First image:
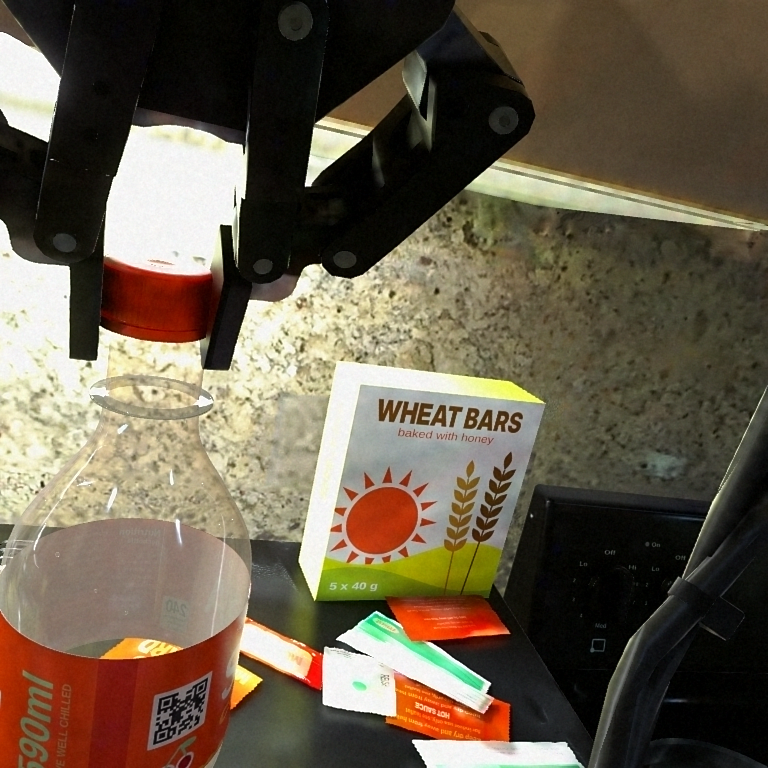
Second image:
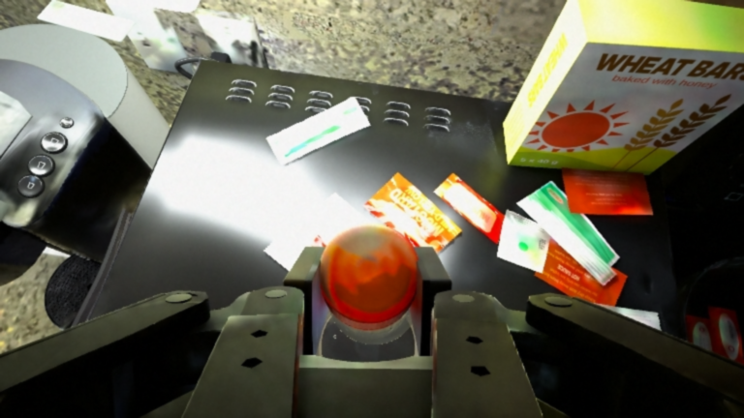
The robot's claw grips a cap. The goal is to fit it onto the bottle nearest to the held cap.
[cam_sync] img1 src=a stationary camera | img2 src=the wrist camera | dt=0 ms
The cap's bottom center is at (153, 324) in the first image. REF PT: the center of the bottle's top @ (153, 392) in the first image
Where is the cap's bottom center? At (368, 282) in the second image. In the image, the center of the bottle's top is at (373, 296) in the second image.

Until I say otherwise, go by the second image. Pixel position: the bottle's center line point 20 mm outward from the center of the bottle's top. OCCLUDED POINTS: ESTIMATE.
(375, 282)
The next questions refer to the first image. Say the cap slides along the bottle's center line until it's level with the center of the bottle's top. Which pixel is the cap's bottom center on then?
(146, 391)
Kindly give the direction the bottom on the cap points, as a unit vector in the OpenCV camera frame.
[-0.22, 0.92, 0.31]
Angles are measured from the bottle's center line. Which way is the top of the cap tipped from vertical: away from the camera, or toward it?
toward
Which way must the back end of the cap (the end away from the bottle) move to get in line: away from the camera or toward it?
Away from the camera
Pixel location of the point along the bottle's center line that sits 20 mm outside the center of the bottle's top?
(161, 323)
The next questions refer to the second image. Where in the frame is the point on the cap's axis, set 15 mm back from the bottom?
(369, 271)
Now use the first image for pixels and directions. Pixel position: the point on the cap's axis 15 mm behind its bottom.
(159, 270)
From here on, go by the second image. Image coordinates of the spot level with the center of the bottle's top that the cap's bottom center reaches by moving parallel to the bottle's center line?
(368, 295)
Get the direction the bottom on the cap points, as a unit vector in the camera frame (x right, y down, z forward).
[-0.02, 0.36, 0.93]
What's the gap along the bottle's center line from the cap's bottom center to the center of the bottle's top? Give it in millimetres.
19.3 mm
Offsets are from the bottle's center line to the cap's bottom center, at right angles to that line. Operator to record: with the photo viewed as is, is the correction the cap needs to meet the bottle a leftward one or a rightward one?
Rightward
